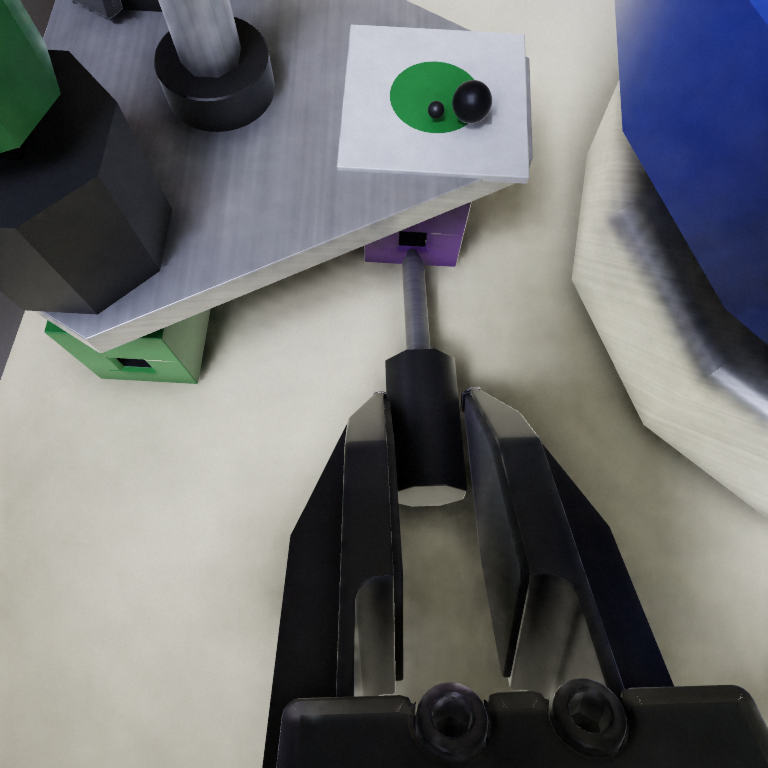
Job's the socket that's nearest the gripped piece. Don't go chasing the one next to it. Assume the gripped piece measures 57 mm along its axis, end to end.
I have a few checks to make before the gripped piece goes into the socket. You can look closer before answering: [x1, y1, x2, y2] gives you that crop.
[310, 210, 490, 390]
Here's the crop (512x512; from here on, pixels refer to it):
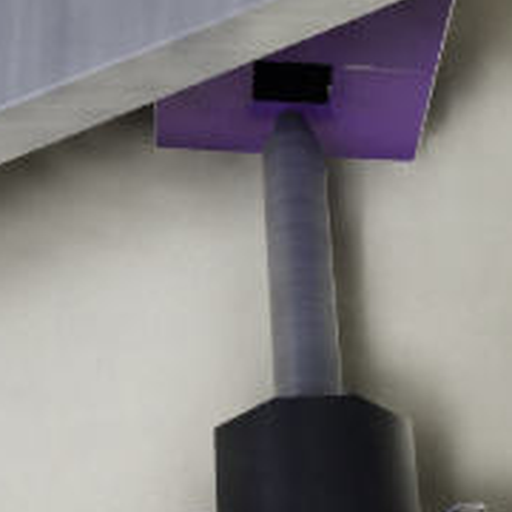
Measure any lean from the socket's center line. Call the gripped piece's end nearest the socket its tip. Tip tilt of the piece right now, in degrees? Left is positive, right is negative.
+5°
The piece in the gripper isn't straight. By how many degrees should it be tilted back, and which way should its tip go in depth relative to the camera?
6°, tip toward the camera
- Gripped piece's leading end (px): (289,114)
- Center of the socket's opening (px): (291,88)
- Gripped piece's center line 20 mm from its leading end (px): (303,330)
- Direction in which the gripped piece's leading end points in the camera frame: [-0.03, -0.90, 0.44]
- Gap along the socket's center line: 1 mm
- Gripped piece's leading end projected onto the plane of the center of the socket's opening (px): (290,99)
